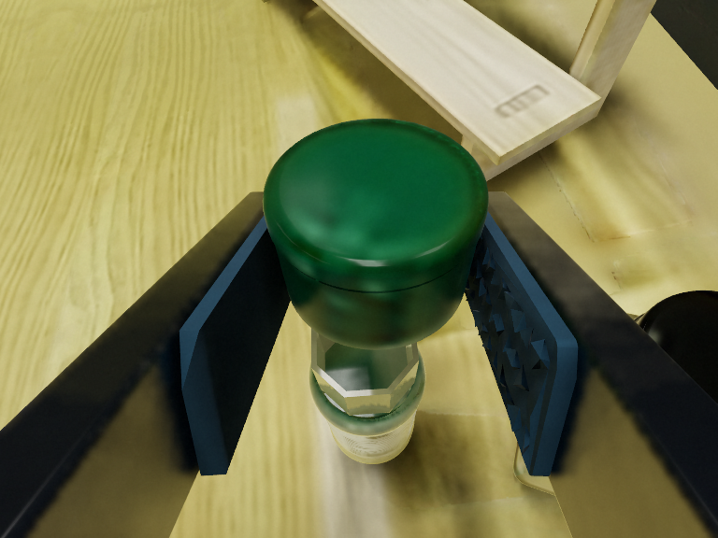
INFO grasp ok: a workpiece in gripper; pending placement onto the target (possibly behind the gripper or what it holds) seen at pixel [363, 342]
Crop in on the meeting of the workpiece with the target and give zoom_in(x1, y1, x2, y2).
zoom_in(210, 100, 590, 480)
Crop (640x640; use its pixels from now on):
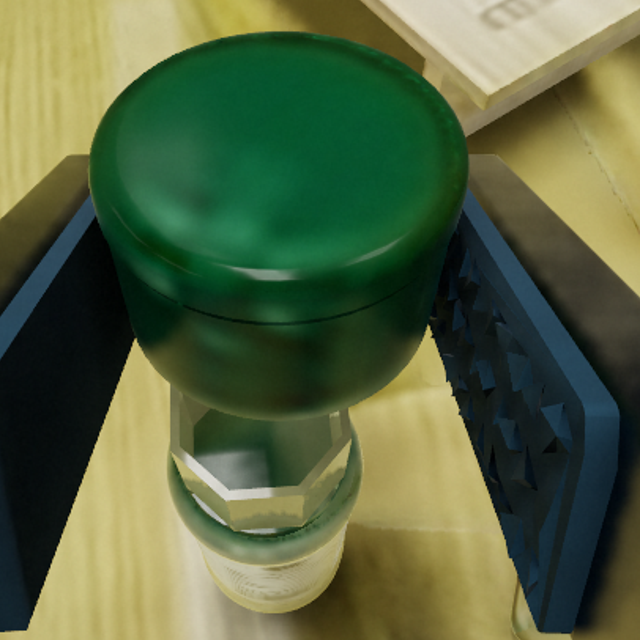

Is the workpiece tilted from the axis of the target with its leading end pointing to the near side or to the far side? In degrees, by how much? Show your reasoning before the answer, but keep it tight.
If it were straight, the workpiece would be seen about 30° from end-on
It's seen about 37° from end-on
Its rear end leans 37 - 30 = 7° to the far side, so its leading end points to the near side
=> near side, 7°

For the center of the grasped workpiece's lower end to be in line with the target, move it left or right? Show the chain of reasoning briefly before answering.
Leading end at [278, 288], target at [257, 408]
Gap along the axis ≈ 33.1 mm
Pushed straight on, it lands at [281, 395]
Its miss has a component of 24.4 px right
Scale that way ≈ 6.6 px/mm
Offset = 24.4 / 6.6 = 3.7 mm
=> left

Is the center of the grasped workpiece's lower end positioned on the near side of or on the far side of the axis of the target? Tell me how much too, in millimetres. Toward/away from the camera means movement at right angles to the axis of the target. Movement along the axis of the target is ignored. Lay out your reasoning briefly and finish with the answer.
Leading end at [278, 288], target at [257, 408]
Gap along the axis ≈ 33.1 mm
Pushed straight on, it lands at [281, 395]
Its miss has a component of 11.0 px to the far side
Scale that way ≈ 6.21 px/mm
Offset = 11.0 / 6.21 = 1.8 mm
=> far side, 1.8 mm

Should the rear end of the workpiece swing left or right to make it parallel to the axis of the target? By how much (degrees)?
left, 1°
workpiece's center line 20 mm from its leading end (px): [277, 160]
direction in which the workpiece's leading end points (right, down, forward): [0.04, 0.61, 0.79]
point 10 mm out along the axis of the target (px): [254, 382]
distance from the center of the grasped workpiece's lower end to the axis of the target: 4.1 mm
